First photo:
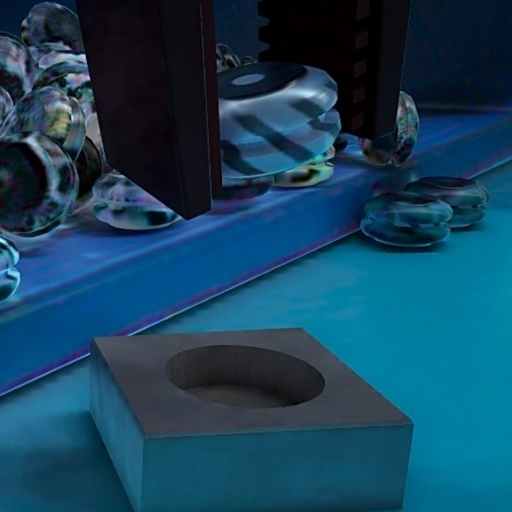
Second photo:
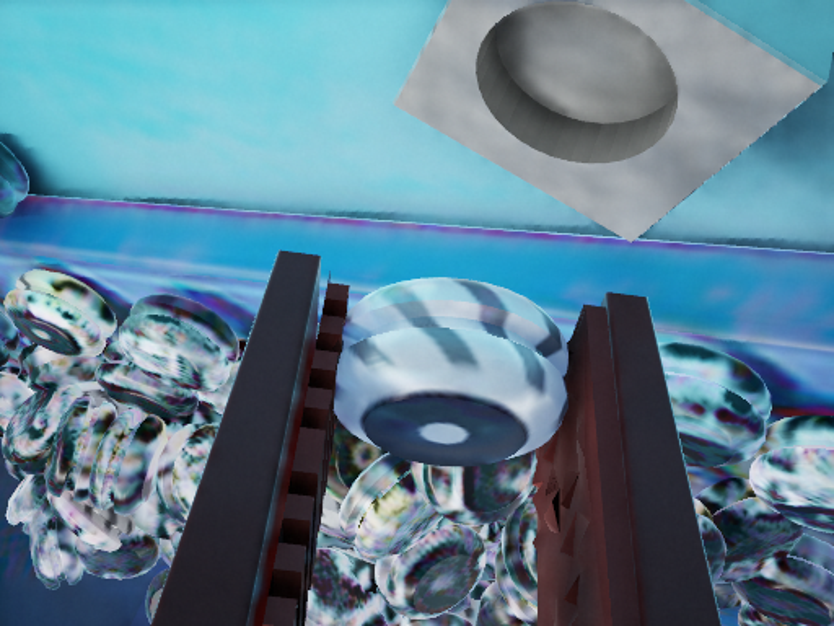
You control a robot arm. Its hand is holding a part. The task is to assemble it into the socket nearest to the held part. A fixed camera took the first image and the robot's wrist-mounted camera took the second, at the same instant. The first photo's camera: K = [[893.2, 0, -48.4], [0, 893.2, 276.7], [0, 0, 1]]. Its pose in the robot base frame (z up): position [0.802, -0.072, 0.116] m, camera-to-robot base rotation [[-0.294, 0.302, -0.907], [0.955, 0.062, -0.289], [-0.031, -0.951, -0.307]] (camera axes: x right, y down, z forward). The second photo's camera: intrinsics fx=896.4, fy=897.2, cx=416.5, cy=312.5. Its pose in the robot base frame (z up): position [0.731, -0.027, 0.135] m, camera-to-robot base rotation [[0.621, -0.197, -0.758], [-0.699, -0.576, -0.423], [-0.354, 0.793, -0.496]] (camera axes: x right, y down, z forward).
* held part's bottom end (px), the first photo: (259, 158)
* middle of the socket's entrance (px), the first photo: (242, 373)
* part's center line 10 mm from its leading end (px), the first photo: (249, 92)
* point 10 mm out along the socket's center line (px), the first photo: (247, 312)
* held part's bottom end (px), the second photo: (453, 323)
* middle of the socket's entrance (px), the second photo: (573, 89)
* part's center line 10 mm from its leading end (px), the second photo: (445, 414)
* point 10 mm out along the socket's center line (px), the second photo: (548, 151)
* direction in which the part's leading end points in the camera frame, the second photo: [0.09, -0.84, 0.53]
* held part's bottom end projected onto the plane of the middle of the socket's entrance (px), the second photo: (545, 102)
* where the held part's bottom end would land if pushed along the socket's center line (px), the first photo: (243, 363)
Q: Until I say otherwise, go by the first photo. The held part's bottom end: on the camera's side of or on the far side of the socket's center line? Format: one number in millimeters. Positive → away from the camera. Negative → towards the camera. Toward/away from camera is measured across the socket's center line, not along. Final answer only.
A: 4.2
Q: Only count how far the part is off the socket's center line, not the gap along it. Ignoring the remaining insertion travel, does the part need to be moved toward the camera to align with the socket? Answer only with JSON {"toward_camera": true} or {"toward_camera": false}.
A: {"toward_camera": true}
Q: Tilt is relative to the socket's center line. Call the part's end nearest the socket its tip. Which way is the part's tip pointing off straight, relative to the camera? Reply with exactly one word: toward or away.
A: away
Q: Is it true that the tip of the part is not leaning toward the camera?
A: Yes
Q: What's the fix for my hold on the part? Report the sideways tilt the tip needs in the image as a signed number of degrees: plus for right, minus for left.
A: -11°
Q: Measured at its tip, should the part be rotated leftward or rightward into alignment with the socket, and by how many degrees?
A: Leftward, 11°
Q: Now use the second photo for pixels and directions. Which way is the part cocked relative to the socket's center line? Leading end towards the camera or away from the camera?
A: away
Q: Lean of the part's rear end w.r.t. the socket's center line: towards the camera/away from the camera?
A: towards
